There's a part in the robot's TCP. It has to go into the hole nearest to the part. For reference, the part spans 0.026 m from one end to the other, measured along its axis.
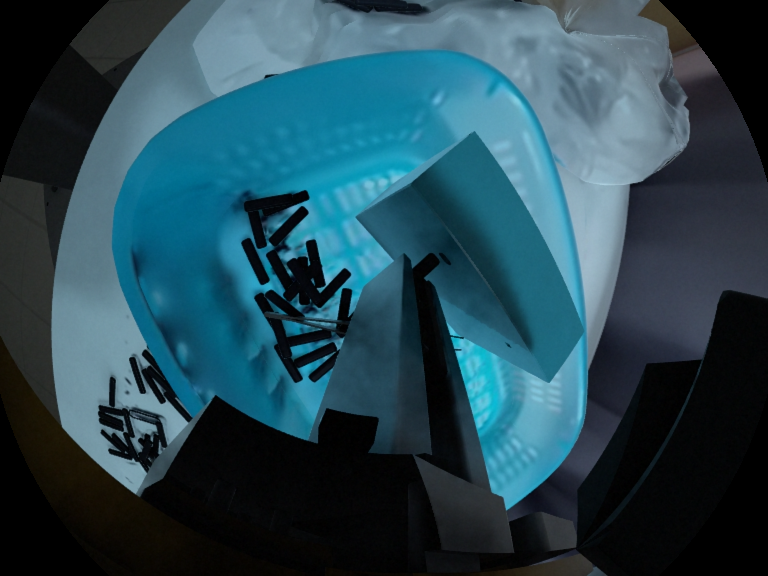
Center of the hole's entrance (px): (445, 258)
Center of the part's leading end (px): (436, 256)
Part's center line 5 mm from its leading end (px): (426, 266)
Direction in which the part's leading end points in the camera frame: [0.73, -0.67, -0.15]
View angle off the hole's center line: 70 deg
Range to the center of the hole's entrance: 9.8 cm
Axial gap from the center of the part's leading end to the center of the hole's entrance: 2 mm
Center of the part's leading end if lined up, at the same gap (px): (442, 261)
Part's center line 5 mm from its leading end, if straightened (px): (427, 266)
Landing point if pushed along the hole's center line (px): (439, 253)

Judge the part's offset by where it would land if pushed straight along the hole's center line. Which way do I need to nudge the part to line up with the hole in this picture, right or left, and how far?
Right, 3 mm

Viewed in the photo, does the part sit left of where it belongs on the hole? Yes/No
Yes

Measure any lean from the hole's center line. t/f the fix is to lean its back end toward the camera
true
